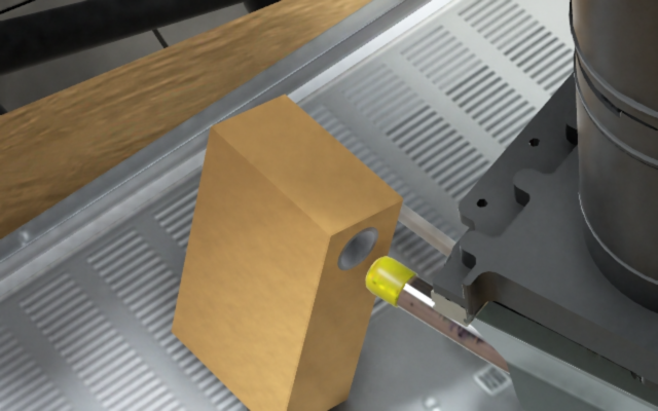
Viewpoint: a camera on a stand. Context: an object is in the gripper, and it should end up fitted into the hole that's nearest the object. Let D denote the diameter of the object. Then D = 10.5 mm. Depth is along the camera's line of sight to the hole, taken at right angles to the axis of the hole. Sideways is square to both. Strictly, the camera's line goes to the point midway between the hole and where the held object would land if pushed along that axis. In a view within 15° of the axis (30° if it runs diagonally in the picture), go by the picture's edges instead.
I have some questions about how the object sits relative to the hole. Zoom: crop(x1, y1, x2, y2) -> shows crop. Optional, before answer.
crop(290, 170, 500, 380)
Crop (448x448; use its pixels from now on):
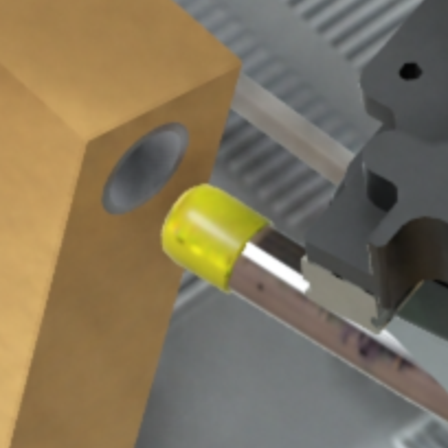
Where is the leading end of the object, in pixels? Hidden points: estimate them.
(179, 214)
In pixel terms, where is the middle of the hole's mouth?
(145, 168)
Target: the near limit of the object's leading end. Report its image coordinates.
(169, 204)
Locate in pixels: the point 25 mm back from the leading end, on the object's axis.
(347, 318)
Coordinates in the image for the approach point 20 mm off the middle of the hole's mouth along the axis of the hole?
(255, 268)
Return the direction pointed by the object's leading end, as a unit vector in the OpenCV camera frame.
[-0.80, -0.49, 0.35]
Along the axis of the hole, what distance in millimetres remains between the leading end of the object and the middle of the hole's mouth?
9.1 mm
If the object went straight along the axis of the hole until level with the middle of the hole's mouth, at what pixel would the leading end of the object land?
(129, 169)
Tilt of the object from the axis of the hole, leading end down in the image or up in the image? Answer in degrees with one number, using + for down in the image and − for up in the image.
10
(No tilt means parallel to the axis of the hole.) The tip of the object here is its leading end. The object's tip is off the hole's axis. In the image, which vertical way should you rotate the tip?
Up
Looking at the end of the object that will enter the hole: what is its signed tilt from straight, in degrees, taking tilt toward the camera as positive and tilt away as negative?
7°
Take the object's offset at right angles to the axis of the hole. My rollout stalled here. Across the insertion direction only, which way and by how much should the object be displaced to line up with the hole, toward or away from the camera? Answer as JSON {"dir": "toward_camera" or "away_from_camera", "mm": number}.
{"dir": "away_from_camera", "mm": 3.2}
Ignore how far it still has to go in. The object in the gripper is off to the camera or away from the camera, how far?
To the camera, 3.2 mm.
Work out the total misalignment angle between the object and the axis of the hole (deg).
12°
